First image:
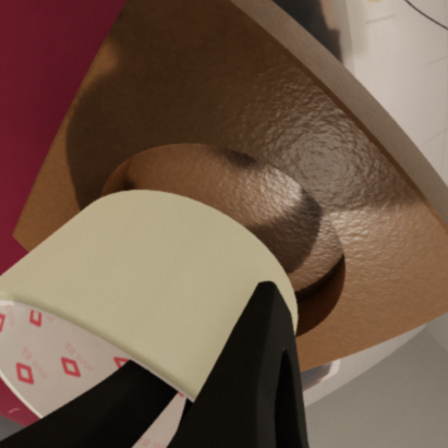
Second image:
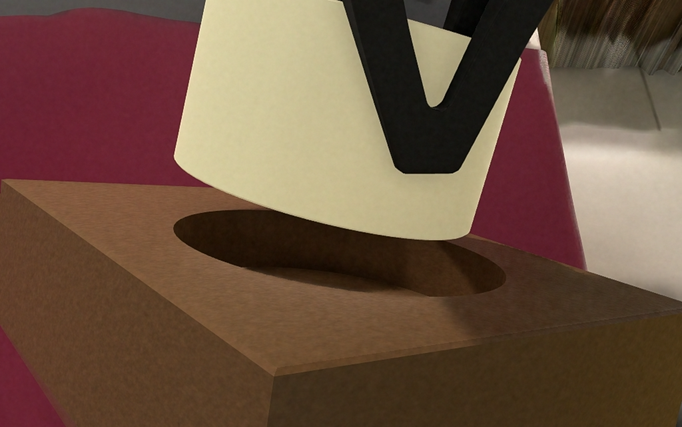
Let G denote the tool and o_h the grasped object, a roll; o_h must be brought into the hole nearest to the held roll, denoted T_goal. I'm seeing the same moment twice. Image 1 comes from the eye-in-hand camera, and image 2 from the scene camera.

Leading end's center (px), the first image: (170, 302)
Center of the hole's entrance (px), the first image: (209, 265)
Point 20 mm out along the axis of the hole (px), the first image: (186, 308)
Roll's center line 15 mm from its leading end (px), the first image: (150, 333)
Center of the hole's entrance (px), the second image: (340, 245)
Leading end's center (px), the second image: (324, 189)
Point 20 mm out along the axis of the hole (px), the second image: (351, 172)
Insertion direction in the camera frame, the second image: [-0.15, 0.98, 0.16]
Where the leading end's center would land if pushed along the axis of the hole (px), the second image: (317, 233)
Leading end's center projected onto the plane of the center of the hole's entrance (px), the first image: (185, 276)
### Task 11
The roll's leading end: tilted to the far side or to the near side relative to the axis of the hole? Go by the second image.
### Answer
Far side
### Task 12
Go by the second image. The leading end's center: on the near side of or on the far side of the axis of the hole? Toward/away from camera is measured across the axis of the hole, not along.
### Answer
Far side
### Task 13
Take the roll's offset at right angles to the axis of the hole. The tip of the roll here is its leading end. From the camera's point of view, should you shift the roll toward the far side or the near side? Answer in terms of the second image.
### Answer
The near side
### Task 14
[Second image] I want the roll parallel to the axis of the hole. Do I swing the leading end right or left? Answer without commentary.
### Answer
Right
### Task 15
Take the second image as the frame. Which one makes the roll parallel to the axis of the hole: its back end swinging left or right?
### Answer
Left
